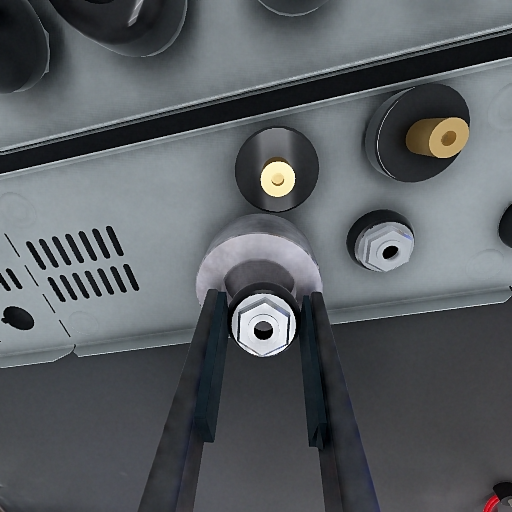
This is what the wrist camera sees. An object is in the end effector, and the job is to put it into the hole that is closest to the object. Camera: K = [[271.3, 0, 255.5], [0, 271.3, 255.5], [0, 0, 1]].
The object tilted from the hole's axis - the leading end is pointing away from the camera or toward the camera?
Away

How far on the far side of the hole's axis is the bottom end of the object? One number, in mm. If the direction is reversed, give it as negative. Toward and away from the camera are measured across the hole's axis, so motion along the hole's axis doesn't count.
6.1

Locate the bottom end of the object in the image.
[263, 317]

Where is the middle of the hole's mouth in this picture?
[258, 292]

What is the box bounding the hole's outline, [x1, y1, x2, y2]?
[221, 258, 295, 321]

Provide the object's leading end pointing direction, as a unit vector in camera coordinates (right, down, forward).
[0.04, -0.09, 1.00]

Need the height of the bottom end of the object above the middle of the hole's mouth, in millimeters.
8.7 mm

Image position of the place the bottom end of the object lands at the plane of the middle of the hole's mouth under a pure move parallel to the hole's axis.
[264, 304]

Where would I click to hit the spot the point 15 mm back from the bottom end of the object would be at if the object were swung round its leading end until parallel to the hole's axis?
[263, 343]
